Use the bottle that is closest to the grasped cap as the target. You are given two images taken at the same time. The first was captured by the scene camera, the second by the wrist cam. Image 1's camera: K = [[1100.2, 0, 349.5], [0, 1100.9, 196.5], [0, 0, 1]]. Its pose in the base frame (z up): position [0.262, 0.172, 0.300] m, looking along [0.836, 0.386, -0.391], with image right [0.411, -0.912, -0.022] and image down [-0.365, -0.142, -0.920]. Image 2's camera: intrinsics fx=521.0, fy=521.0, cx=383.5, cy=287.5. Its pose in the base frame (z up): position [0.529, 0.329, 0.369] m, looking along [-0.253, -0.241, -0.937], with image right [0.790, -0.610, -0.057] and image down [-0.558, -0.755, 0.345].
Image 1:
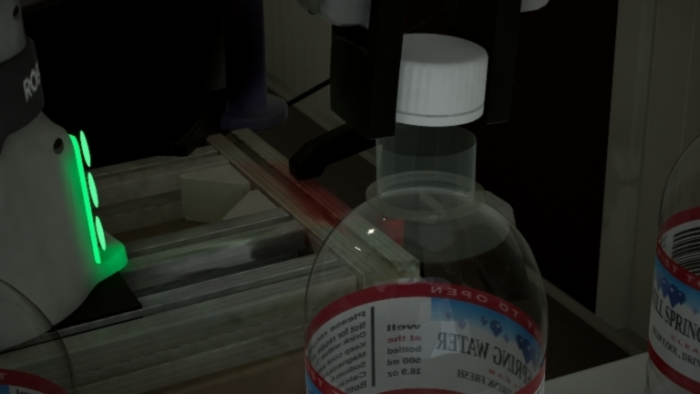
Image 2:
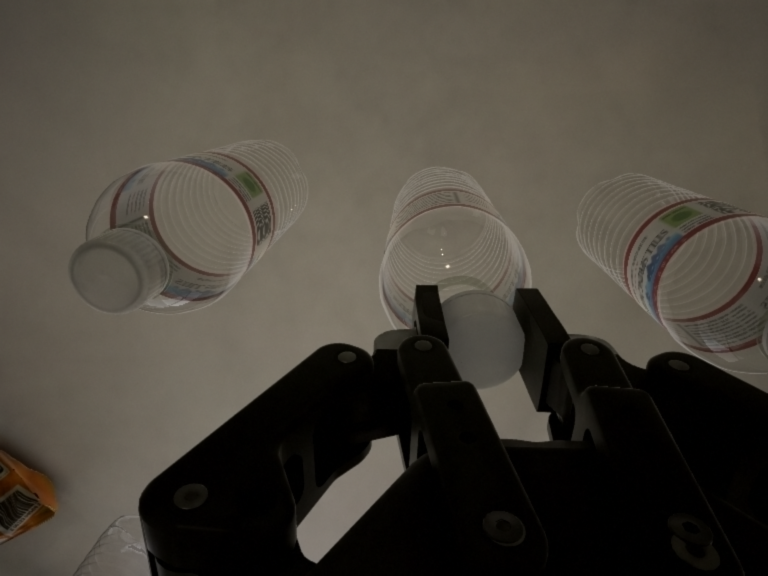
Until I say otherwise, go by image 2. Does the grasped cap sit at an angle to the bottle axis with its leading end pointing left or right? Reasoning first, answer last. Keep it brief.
Leading end at [472, 329]
10 mm back along its center line: [478, 344]
If it were straight, that would be at [476, 343]
The difference has a component of 1.4 px right
At about 3.32 px/mm, that's 1.4 / 3.32 = 0.4 mm
Its tail end leans asin(0.4 / 10) = 2° that way, so its leading end points left
So: Left

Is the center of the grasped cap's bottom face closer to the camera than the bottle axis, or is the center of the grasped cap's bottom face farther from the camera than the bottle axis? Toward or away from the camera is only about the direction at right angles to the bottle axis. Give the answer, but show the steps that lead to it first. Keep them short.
Image 2: leading end at [472, 329], bottle at [459, 315]
Image 1: leading end at [425, 106], bottle at [425, 191]
Let g be the gap along the axis, d the offset away from image 2's camera, and s the offset to the right in image 2
s ≈ 3.3 mm
In image 2 it looks 5.2 mm out along the axis: 0.4 g + 0.92 d - 0.02 s = 5.2
In image 1 it looks 20.7 mm out along the axis: 0.92 g - 0.27 d + 0.28 s = 20.7
Solving: g = 20.6 mm, d = -3.2 mm
So: Closer

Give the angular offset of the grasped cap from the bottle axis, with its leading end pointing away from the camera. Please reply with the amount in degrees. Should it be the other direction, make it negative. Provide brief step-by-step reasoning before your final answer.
Leading end at [472, 329]
10 mm back along its center line: [478, 344]
If it were straight, that would be at [476, 343]
The difference has a component of 1.8 px farther from the camera
At about 2.95 px/mm, that's 1.8 / 2.95 = 0.6 mm
Its tail end leans asin(0.6 / 10) = 3° that way, so its leading end points closer to the camera
So: -3
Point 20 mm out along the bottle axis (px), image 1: [425, 114]
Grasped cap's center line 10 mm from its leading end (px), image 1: [428, 66]
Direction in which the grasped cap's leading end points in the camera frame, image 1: [-0.05, 0.91, 0.40]
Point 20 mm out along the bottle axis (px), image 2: [464, 339]
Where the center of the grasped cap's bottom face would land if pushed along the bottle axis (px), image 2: [467, 305]
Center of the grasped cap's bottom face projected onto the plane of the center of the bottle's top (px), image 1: [425, 184]
